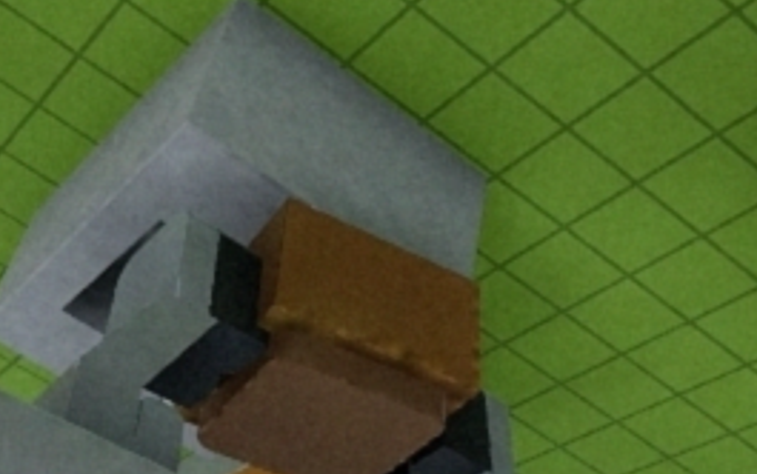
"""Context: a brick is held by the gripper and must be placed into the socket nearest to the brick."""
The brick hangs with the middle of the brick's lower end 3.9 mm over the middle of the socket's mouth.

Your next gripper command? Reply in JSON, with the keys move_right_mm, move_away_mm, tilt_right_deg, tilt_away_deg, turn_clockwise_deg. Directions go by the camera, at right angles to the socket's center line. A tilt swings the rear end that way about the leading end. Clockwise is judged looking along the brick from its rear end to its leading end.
{"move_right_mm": -19.5, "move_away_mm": 21.3, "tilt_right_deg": -7, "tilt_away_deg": 1, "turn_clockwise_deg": 7}
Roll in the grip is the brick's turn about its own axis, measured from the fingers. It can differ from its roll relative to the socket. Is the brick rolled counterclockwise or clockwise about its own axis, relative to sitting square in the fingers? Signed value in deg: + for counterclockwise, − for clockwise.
10
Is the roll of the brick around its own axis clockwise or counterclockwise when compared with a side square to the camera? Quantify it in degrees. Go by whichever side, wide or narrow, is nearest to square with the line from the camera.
Clockwise, 27°
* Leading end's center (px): (331, 297)
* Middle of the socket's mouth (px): (193, 320)
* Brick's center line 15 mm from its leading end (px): (322, 381)
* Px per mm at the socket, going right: 6.1
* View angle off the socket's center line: 55°
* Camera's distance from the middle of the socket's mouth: 19.1 cm
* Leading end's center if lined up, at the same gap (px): (187, 339)
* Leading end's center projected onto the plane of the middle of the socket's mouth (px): (336, 278)
